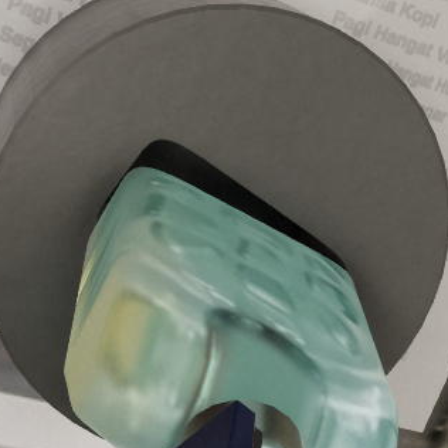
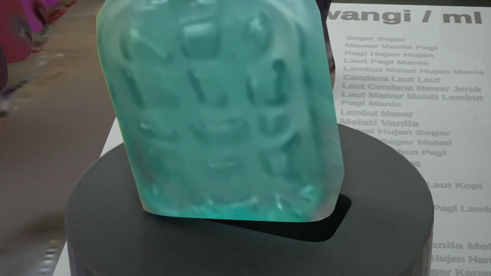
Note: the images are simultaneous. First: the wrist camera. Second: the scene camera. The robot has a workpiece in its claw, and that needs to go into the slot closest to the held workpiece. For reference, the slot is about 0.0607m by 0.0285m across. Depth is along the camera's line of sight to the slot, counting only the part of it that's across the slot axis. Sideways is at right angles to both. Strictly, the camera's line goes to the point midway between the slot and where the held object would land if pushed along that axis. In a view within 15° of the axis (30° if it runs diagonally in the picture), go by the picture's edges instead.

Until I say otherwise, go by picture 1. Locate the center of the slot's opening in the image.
x=226, y=248
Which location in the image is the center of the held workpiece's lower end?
x=221, y=263
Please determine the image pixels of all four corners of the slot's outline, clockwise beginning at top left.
x=159, y=126, x=357, y=267, x=286, y=357, x=85, y=227
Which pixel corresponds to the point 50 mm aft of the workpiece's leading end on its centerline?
x=232, y=372
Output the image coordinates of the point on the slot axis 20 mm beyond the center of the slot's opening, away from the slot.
x=245, y=278
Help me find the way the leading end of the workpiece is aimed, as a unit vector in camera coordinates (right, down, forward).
[-0.04, -0.40, 0.92]
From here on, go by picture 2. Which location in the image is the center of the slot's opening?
x=248, y=200
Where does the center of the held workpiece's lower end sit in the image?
x=243, y=192
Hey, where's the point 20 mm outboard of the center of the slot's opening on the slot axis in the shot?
x=247, y=144
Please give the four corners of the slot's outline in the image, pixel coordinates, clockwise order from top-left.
x=180, y=159, x=357, y=196, x=326, y=247, x=139, y=204
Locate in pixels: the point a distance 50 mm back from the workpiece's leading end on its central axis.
x=213, y=56
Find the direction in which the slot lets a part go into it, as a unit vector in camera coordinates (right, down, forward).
[0.02, 0.86, 0.51]
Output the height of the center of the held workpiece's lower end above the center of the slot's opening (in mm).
4.5 mm
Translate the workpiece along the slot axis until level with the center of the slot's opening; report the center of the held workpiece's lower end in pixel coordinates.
x=244, y=204
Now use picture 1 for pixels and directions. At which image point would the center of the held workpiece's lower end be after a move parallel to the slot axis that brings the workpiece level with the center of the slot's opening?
x=217, y=256
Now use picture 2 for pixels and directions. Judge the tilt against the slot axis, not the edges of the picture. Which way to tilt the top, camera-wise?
Away from the camera.
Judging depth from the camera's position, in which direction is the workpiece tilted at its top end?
Toward the camera's position
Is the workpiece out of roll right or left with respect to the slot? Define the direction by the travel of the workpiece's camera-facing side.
right
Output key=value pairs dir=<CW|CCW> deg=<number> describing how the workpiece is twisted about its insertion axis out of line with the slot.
dir=CCW deg=8
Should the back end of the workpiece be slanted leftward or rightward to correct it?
It should be slanted rightward.
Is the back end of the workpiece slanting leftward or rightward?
It slants leftward.
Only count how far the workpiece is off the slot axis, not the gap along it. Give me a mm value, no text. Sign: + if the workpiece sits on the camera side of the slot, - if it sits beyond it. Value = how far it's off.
2.4
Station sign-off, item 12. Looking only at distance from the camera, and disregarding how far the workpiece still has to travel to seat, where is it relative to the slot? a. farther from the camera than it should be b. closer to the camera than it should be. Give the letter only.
b
